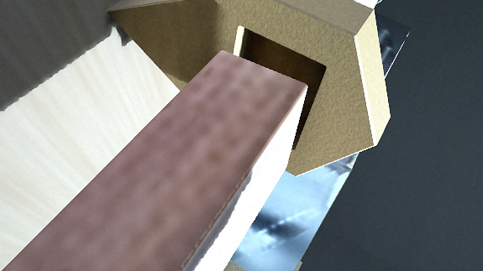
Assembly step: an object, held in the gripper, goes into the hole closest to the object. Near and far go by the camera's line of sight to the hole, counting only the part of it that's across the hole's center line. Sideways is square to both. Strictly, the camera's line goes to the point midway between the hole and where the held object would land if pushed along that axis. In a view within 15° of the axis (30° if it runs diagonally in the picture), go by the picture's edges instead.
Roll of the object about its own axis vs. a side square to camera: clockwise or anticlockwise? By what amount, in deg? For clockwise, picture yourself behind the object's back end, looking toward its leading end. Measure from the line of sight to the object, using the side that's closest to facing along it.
20° anticlockwise

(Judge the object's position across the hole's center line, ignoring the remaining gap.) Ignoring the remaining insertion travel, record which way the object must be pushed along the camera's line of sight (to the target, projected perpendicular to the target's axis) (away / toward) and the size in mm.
Toward, 5 mm

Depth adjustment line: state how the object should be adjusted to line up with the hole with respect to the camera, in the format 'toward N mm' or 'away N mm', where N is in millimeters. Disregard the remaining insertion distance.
toward 5 mm

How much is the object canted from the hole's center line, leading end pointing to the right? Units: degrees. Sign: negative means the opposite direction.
-1

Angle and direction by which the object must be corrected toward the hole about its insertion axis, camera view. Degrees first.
4° clockwise

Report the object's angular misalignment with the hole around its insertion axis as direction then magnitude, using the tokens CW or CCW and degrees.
CCW 4

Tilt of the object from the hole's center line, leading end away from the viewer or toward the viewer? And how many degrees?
1° away

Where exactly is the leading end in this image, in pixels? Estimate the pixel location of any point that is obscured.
(256, 111)

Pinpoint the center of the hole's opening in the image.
(268, 92)

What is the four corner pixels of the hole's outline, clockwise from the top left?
(238, 24), (327, 66), (294, 150), (222, 113)

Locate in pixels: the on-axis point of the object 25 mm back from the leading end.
(219, 159)

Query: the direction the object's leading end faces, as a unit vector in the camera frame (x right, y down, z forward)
[0.47, -0.62, 0.63]

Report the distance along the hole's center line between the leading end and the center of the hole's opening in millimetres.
6 mm

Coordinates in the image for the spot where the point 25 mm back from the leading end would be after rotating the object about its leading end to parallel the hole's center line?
(218, 159)

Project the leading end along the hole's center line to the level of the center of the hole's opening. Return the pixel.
(264, 101)
